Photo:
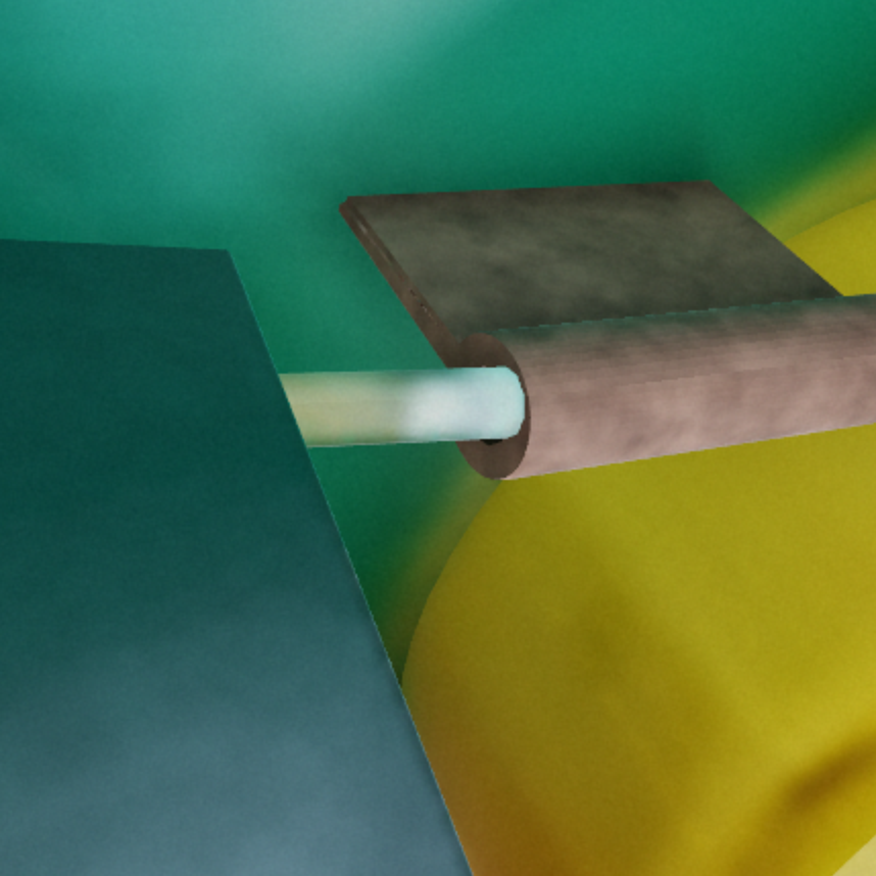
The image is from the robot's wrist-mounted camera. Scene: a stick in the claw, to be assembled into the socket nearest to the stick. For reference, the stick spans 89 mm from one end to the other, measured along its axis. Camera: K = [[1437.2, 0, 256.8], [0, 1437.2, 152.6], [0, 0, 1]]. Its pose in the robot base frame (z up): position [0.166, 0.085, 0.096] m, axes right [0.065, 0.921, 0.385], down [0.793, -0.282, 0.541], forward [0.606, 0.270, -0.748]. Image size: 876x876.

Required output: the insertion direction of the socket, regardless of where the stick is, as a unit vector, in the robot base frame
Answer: [0.31, 0.95, 0.00]
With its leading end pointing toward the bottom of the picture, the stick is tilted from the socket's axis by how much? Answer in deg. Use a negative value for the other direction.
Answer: 4
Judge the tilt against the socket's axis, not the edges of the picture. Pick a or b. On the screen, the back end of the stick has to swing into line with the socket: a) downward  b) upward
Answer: a
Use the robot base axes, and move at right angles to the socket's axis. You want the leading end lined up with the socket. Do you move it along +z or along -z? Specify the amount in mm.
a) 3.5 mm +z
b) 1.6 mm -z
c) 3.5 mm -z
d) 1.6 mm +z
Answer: c
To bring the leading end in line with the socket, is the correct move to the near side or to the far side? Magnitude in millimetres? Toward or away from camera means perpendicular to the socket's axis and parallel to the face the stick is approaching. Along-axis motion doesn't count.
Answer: far side, 5.1 mm
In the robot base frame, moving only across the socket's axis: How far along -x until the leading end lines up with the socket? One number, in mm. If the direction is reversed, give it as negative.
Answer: -3.5
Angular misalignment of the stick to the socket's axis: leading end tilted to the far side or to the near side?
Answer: near side
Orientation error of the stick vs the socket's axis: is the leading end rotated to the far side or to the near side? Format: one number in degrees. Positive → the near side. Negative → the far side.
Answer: 5
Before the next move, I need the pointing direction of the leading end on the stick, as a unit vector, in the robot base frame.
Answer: [0.29, 0.95, 0.12]
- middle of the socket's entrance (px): (486, 405)
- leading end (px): (506, 402)
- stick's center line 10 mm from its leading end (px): (388, 407)
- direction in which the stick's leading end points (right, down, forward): [0.94, 0.03, 0.34]
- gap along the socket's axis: 1.6 mm
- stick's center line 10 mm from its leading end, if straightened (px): (395, 416)
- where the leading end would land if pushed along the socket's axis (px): (523, 400)
